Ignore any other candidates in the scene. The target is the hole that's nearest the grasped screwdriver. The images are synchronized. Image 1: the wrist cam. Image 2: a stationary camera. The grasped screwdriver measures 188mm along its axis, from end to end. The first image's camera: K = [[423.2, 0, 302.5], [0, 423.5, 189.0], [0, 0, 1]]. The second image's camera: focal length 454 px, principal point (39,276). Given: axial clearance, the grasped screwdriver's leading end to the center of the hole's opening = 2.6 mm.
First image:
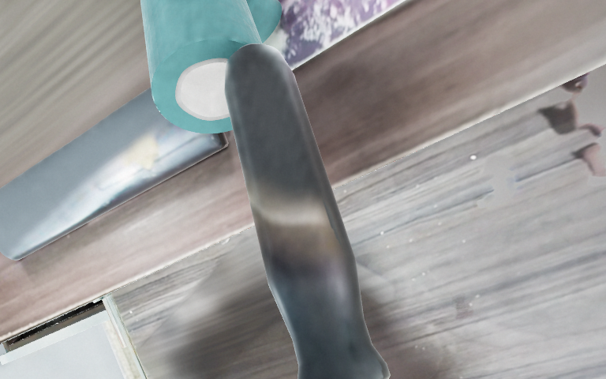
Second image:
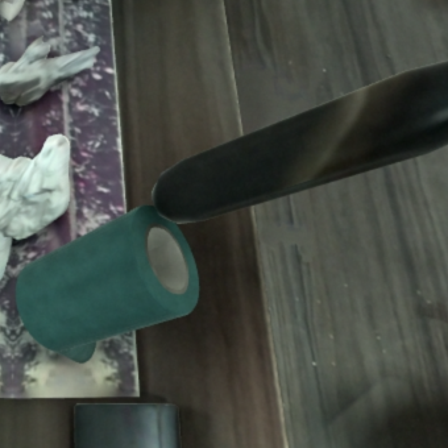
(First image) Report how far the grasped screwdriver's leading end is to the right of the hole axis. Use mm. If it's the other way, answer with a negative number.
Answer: 12.8
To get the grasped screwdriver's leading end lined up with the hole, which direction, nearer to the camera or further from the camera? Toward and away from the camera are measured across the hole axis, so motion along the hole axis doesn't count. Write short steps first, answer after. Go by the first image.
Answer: The first image: leading end at (251,54), hole at (215,91)
The second image: leading end at (156,203), hole at (167,258)
Let g be the gap along the axis, d the offset away from the first image's camera, and s the offset to the right in the first image
s ≈ 12.8 mm
In the first image it looks -7.8 mm out along the axis: 0.66 g + 0.75 d - 0.06 s = -7.8
In the second image it looks -17.2 mm across the axis (down is positive): 0.77 d - 0.64 s = -17.2
Solving: g = 2.6 mm, d = -11.7 mm
Answer: further
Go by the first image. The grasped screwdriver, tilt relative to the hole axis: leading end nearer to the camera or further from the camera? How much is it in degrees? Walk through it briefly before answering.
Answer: If it were straight, the grasped screwdriver would be seen about 38° from end-on
It's seen about 45° from end-on
Its tail end leans 45 - 38 = 7° further from the camera, so its leading end points nearer to the camera
Answer: 7° nearer
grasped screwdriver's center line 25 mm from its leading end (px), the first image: (271,125)
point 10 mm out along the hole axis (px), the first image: (221,114)
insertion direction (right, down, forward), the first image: [-0.28, -0.79, 0.55]
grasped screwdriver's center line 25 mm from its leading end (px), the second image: (238,174)
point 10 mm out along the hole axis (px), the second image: (196,246)
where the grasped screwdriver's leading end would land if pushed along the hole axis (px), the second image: (149,206)
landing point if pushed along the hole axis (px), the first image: (249,48)
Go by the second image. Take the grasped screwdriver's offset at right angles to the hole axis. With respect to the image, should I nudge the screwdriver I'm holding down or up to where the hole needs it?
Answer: down
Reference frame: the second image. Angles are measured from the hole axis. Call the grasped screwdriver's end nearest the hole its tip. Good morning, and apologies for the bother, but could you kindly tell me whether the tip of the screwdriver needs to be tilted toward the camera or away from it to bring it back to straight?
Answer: Away
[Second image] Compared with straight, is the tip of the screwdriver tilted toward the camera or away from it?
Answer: The tip is tilted 3° toward the camera.
